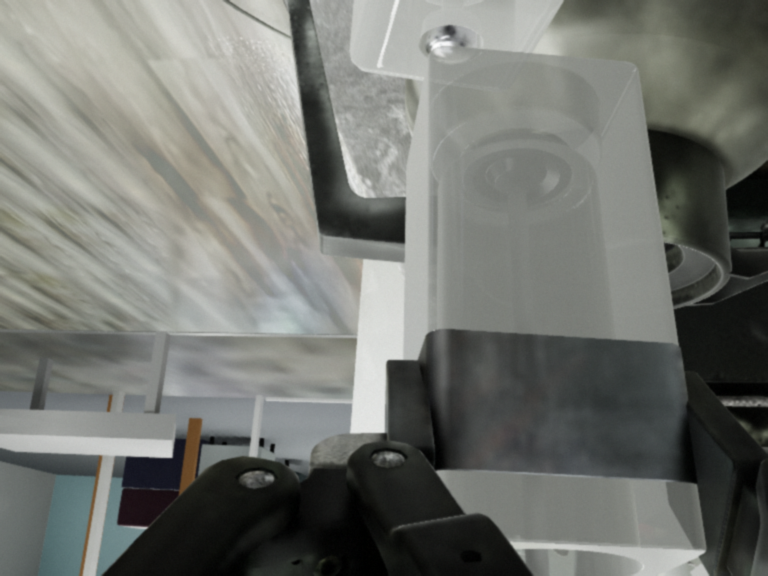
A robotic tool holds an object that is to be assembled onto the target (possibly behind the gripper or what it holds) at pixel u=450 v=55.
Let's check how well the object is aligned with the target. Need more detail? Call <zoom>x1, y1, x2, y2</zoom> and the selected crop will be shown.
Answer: <zoom>330, 20, 680, 370</zoom>
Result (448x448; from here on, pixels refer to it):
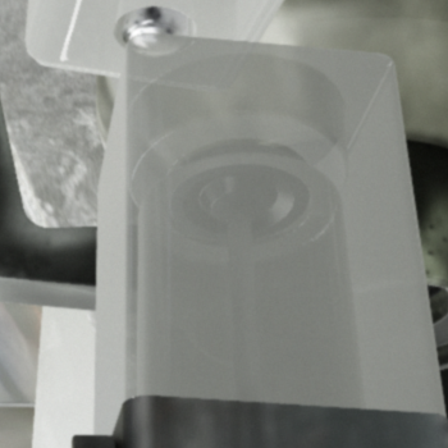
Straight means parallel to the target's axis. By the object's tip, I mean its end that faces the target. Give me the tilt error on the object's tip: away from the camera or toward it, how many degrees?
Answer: Away from the camera, 9°
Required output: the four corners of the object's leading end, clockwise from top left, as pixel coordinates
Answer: [128, 28], [400, 51], [319, 208], [96, 190]
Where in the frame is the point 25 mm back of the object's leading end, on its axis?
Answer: [240, 239]
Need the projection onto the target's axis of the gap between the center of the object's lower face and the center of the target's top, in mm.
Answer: 18.2
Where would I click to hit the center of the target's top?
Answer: [154, 45]
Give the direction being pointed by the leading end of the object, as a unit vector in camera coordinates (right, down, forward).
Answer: [0.03, -0.88, 0.47]
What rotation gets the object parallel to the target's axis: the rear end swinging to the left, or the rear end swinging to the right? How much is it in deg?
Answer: 3 degrees left
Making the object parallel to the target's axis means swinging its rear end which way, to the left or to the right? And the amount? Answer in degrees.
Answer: 3 degrees left
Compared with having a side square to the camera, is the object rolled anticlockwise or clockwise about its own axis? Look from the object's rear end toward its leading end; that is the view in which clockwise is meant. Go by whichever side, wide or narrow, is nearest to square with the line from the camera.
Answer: clockwise
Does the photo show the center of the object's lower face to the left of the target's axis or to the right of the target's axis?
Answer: right
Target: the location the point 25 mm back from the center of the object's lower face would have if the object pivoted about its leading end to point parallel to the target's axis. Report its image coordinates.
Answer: [232, 249]
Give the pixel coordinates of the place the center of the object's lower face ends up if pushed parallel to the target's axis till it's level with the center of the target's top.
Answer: [235, 45]
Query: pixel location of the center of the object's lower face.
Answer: [234, 127]
